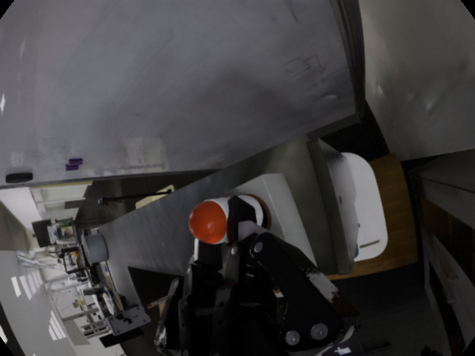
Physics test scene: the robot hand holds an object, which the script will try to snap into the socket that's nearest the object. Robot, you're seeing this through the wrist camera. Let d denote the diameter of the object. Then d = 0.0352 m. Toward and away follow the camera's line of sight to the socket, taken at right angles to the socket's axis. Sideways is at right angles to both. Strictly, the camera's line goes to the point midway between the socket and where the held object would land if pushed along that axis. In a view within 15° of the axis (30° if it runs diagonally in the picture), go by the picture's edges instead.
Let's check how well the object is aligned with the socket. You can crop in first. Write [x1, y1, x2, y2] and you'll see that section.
[170, 150, 310, 290]
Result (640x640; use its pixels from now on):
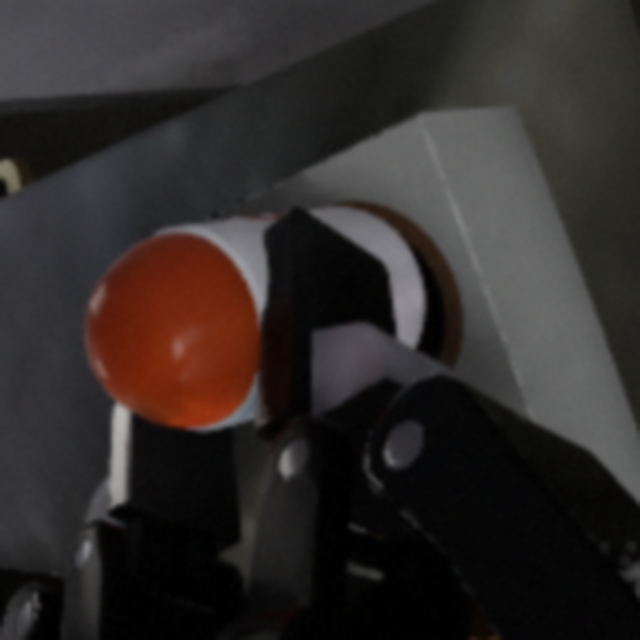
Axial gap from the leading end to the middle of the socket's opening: 3 mm
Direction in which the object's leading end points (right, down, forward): [0.57, 0.05, 0.82]
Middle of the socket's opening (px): [362, 312]
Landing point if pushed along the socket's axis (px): [357, 294]
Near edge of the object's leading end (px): [423, 268]
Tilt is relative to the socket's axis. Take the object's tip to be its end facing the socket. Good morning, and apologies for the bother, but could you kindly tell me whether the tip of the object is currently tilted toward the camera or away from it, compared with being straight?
Away
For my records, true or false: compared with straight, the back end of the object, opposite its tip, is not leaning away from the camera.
True
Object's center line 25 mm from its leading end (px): [268, 314]
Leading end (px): [348, 298]
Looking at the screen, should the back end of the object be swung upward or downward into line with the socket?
downward
